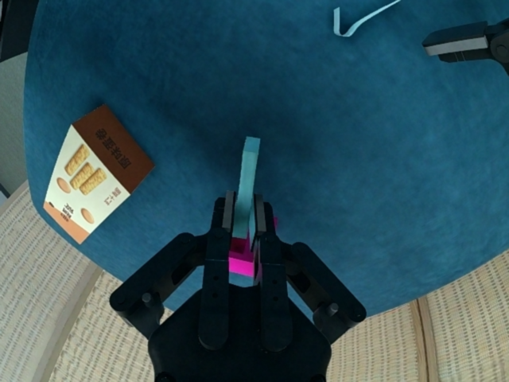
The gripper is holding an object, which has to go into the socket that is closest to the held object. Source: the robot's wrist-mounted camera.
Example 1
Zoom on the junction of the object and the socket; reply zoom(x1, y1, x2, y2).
zoom(130, 120, 300, 290)
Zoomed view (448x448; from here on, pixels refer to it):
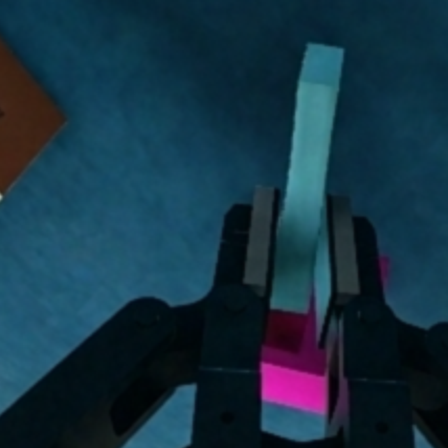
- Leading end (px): (284, 285)
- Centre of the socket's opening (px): (280, 326)
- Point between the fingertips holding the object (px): (297, 233)
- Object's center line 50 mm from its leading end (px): (302, 154)
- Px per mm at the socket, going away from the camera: 2.3
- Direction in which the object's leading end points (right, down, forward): [-0.14, 0.76, 0.63]
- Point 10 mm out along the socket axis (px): (282, 308)
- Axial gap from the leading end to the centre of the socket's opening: 32 mm
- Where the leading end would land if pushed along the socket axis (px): (277, 346)
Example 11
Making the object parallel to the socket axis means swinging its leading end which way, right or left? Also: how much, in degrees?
0°
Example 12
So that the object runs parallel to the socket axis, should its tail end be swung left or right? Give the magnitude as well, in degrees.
0°
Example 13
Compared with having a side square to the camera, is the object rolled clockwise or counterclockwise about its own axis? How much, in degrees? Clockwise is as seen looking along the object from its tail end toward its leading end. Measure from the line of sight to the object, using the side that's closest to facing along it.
Clockwise, 2°
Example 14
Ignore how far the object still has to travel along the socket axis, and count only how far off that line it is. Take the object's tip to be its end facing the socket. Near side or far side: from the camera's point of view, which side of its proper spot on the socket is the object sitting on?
Near side
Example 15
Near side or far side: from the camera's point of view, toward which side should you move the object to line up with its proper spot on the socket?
Far side
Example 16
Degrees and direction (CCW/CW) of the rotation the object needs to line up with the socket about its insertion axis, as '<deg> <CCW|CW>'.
5 CW
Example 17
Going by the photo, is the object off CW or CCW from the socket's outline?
It's off 5° CCW.
